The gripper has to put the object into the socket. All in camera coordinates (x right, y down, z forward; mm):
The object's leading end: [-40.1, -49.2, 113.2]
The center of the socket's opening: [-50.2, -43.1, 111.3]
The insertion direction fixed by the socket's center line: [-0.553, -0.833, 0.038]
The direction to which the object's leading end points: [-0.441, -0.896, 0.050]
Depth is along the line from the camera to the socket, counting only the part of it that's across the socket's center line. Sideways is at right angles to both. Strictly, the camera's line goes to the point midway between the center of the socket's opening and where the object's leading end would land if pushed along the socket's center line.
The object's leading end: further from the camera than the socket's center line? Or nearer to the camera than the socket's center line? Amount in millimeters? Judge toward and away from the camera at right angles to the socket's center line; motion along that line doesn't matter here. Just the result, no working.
0.7 mm further
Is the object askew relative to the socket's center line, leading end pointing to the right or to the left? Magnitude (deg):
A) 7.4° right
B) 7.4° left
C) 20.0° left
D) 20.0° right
A
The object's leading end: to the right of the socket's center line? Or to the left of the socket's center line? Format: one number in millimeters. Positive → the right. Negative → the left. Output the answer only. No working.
12.0
